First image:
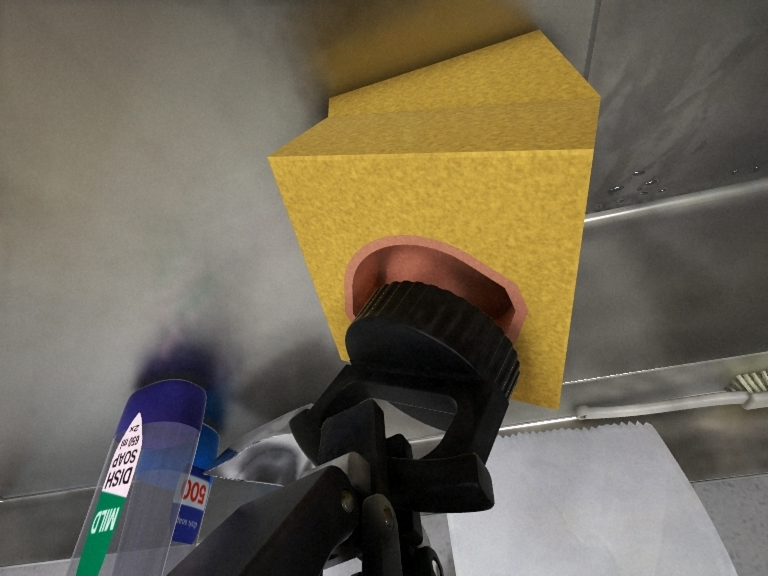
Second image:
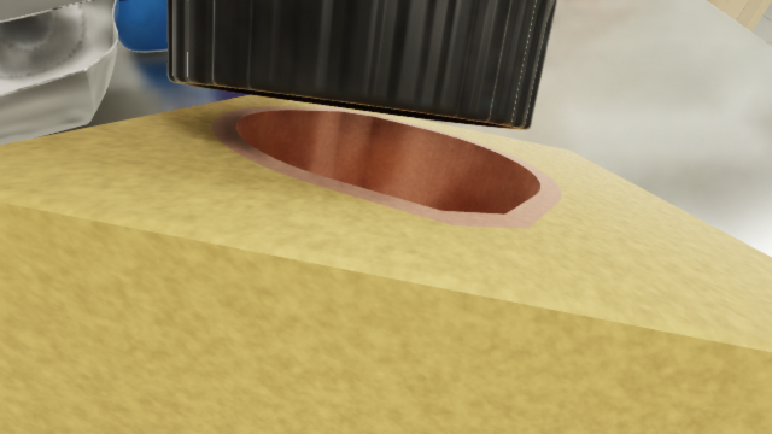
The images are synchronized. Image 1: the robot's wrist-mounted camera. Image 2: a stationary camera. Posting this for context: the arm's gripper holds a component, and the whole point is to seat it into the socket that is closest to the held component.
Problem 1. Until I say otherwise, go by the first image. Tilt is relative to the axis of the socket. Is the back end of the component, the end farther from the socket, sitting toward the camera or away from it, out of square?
Away from it
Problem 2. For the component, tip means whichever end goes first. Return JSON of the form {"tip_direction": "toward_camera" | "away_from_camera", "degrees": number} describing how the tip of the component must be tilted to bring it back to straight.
{"tip_direction": "away_from_camera", "degrees": 7}
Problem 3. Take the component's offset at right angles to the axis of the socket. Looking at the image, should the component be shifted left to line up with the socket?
Yes
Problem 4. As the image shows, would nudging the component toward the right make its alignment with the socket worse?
Yes
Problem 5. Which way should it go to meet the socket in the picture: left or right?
Left
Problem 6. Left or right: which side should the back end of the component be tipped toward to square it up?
Right
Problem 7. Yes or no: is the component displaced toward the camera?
No
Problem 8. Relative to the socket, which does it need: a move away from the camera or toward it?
toward
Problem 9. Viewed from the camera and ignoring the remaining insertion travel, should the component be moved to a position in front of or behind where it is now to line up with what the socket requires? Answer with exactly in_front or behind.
in_front
